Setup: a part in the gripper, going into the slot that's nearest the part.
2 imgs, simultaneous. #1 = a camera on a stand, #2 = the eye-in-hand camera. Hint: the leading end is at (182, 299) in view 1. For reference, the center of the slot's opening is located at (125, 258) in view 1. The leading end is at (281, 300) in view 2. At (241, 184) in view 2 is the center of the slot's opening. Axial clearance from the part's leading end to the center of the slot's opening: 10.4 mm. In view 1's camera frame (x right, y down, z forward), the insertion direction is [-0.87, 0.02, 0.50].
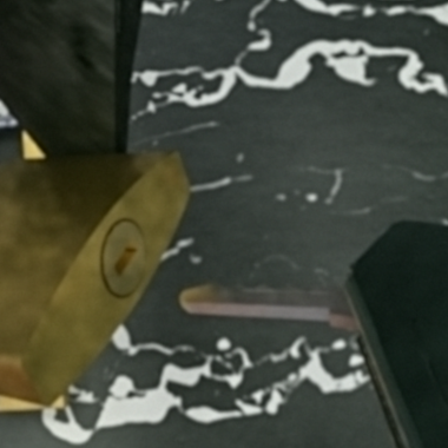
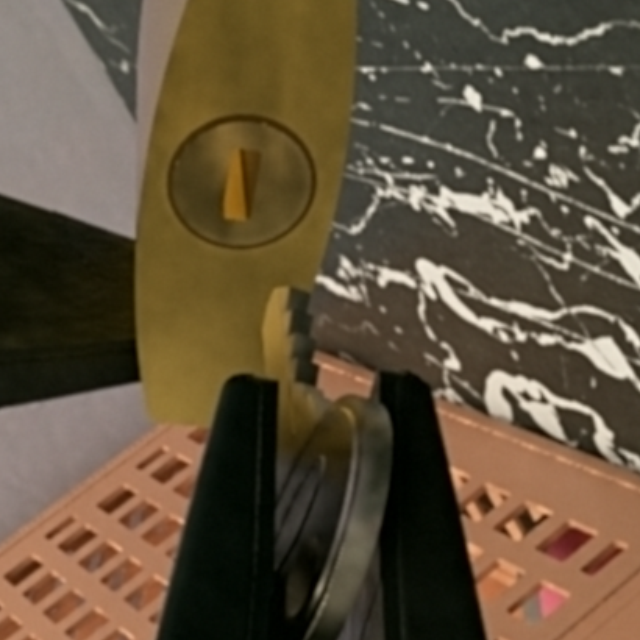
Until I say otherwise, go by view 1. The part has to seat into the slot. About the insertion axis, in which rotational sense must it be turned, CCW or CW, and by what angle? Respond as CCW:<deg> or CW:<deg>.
CCW:11
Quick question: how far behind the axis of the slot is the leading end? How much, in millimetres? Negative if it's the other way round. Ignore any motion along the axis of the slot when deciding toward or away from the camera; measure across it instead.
-0.7
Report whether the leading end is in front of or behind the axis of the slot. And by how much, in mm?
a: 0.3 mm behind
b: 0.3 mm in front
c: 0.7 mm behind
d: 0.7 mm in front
d
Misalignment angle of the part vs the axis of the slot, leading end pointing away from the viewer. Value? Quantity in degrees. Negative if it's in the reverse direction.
-1
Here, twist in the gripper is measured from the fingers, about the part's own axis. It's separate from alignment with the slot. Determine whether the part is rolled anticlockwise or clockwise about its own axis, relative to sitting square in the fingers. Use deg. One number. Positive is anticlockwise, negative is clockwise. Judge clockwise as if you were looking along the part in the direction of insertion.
-12
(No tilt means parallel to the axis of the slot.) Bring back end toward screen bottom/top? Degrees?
Toward screen bottom, 3°
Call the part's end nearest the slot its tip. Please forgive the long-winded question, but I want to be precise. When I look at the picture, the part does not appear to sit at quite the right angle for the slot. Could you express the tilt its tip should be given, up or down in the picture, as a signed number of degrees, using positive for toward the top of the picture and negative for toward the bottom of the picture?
+3°
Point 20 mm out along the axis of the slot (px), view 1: (251, 265)
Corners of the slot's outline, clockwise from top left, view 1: (132, 238), (137, 250), (118, 278), (113, 266)
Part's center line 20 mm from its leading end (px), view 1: (328, 305)
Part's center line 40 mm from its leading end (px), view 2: (317, 624)
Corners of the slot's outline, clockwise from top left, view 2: (232, 147), (262, 150), (250, 221), (221, 217)
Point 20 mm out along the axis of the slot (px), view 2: (254, 312)
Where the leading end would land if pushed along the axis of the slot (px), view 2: (272, 235)
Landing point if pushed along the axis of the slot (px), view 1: (119, 293)
